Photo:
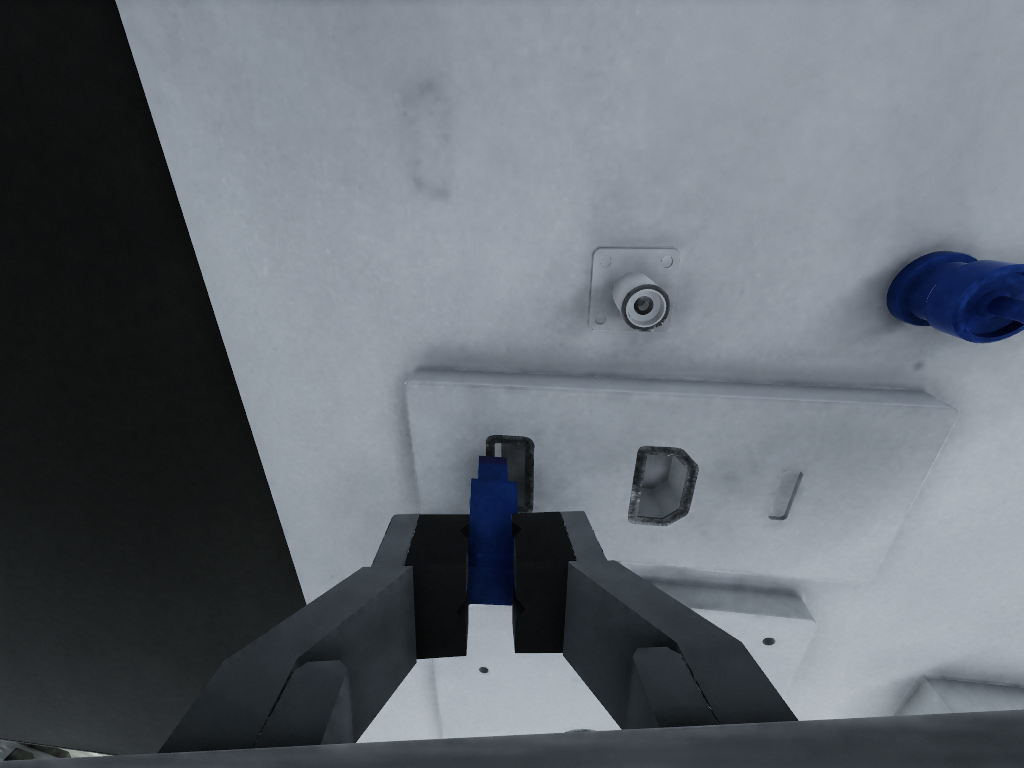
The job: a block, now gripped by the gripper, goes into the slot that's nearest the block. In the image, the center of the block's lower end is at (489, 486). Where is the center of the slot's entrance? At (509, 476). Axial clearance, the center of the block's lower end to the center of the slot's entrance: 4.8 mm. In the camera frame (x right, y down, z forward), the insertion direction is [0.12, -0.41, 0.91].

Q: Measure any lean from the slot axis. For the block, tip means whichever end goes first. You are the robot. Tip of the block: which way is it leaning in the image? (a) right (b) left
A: b
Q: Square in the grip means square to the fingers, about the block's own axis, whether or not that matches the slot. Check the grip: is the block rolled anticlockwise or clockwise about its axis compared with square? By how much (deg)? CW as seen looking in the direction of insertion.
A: Clockwise, 5°
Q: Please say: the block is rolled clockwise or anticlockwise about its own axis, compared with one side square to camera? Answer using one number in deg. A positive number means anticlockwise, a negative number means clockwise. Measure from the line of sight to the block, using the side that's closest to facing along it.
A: -6
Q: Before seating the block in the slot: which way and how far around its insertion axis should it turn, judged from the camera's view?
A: counterclockwise 8°
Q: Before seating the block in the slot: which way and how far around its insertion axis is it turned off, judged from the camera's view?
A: clockwise 8°
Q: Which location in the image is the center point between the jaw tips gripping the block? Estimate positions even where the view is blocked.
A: (490, 539)
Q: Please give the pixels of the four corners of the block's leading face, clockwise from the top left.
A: (478, 455), (507, 457), (498, 515), (472, 514)
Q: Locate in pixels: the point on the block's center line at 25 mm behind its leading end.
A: (489, 578)
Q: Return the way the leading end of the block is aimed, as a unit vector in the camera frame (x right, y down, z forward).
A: [-0.06, -0.44, 0.90]
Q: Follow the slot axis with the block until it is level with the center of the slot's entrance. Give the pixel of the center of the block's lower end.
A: (492, 474)
